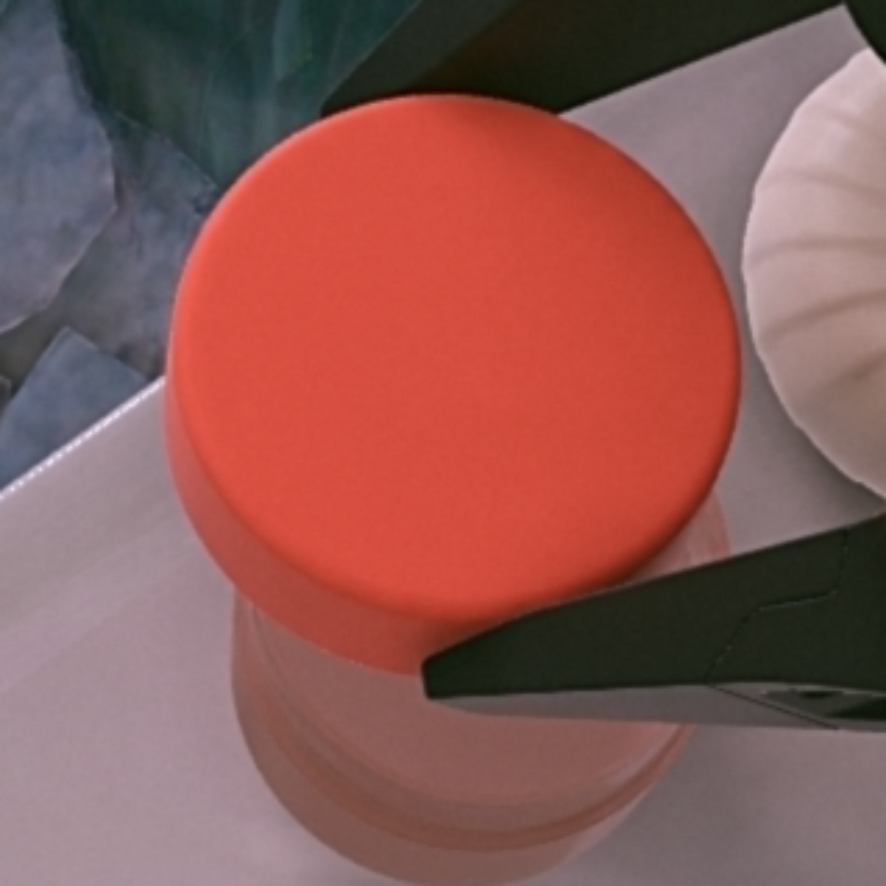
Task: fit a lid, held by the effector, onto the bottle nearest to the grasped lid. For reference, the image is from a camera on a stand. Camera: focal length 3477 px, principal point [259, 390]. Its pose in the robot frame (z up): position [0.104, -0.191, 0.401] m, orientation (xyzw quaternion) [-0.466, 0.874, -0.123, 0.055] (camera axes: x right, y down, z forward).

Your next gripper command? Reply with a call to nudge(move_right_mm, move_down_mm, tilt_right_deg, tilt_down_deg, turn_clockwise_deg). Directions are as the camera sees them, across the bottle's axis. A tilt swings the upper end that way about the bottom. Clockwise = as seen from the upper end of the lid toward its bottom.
nudge(5.7, 14.3, -2, 7, 0)

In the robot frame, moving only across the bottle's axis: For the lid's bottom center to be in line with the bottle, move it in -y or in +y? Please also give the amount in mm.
3.3 mm +y

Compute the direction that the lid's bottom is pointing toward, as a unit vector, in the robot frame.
[-0.08, 0.10, -0.99]

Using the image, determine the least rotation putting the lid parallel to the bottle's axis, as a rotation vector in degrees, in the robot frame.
[-6, -5, 0]

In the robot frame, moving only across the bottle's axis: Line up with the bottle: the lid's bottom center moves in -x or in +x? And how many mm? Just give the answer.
15.0 mm -x

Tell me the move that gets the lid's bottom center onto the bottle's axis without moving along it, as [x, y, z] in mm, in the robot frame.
[-15.0, 3.3, 0.0]

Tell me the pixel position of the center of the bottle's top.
[494, 567]

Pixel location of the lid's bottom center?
[440, 414]

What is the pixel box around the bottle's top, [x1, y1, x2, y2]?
[255, 338, 731, 804]

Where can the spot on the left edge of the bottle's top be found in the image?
[253, 566]

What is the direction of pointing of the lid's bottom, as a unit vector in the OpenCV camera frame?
[-0.05, 0.38, 0.92]

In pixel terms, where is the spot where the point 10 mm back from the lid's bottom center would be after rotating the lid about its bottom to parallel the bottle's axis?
[447, 388]

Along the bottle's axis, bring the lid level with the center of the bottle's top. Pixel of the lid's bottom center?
[436, 431]

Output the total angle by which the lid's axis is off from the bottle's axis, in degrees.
7
